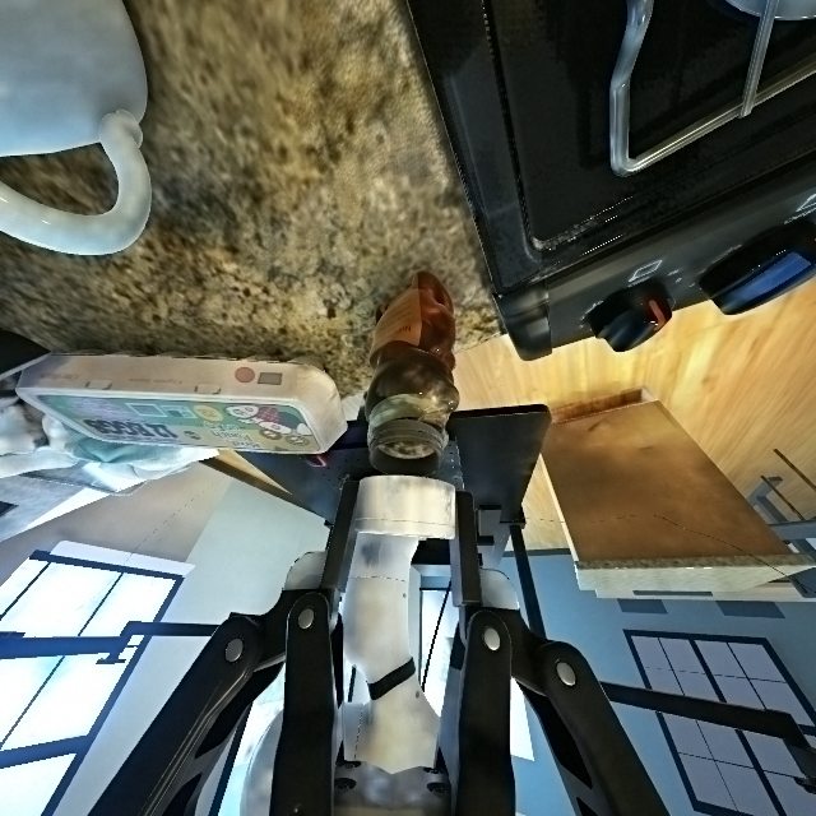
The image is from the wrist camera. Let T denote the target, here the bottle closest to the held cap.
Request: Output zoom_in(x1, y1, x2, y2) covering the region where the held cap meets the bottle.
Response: zoom_in(350, 400, 500, 550)
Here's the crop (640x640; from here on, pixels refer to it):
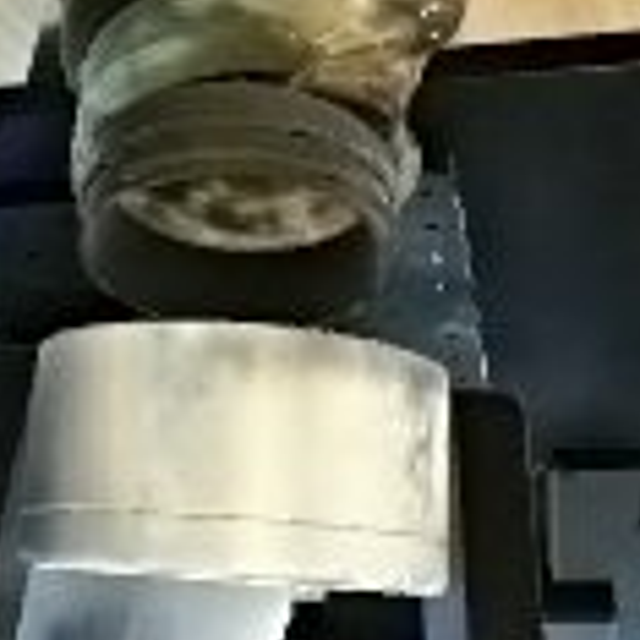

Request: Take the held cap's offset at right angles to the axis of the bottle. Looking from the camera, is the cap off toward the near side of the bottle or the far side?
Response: Far side

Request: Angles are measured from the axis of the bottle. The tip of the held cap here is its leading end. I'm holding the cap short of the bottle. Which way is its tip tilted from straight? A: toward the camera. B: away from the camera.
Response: A

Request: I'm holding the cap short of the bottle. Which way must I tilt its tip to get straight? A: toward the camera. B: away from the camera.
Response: B
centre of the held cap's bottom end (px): [242, 367]
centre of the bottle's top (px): [234, 262]
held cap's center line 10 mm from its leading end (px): [235, 474]
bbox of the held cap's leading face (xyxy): [39, 319, 448, 402]
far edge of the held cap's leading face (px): [238, 399]
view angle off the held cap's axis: 80°
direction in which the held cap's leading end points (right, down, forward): [0.06, -0.88, 0.47]
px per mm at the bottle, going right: 9.5
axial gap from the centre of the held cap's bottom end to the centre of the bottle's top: 10.1 mm
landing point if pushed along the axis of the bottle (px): [248, 277]
